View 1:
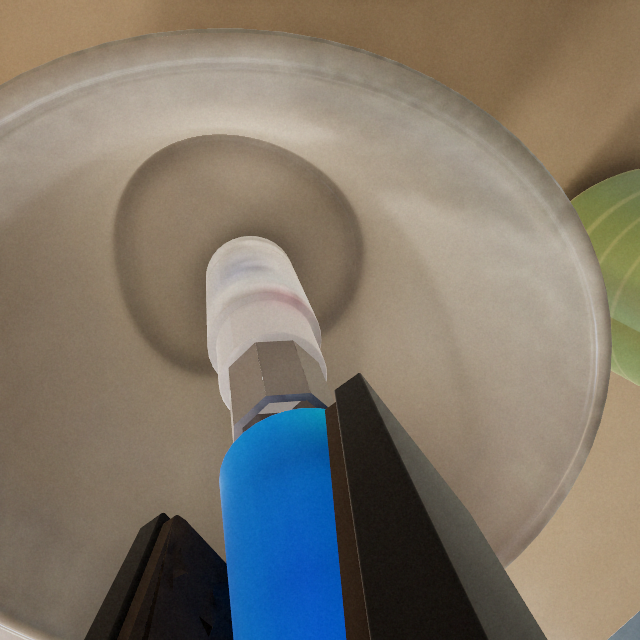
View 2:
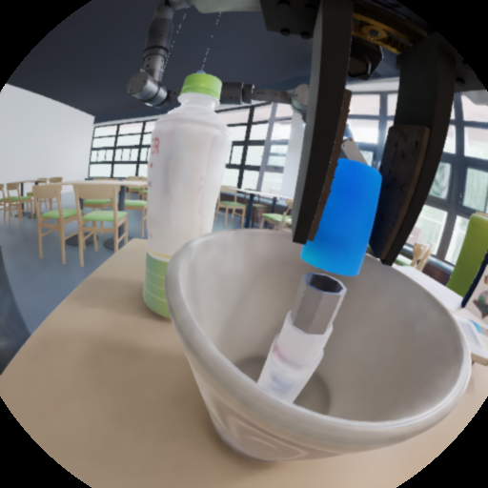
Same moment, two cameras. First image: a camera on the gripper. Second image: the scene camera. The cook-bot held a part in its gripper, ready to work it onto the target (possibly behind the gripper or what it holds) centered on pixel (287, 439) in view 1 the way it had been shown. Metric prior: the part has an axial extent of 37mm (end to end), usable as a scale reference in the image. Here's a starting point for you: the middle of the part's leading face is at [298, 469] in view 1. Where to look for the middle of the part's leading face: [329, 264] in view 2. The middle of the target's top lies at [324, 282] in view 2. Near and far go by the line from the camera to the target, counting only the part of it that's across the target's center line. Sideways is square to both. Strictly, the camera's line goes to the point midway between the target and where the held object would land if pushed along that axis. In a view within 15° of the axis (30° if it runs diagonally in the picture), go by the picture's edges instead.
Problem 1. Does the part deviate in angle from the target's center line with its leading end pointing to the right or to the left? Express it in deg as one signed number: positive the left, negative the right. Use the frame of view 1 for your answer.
+1

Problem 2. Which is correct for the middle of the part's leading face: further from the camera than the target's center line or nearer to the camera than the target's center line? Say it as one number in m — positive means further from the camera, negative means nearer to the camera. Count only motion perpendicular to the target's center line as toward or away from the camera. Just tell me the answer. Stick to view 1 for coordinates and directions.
-0.0001

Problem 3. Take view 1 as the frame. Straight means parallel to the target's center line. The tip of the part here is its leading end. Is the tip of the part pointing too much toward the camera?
Yes
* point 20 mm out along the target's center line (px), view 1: [308, 528]
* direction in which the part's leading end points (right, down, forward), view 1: [-0.22, -0.48, 0.85]
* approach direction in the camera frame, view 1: [-0.19, -0.41, 0.89]
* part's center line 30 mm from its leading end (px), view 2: [348, 186]
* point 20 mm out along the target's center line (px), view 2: [339, 234]
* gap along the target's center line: 0.0079 m
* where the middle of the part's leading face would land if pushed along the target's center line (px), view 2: [323, 282]
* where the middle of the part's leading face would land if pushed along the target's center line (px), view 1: [290, 438]

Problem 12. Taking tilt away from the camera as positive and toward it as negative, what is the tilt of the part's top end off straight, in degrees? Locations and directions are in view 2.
+5°

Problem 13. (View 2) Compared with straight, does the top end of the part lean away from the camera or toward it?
away
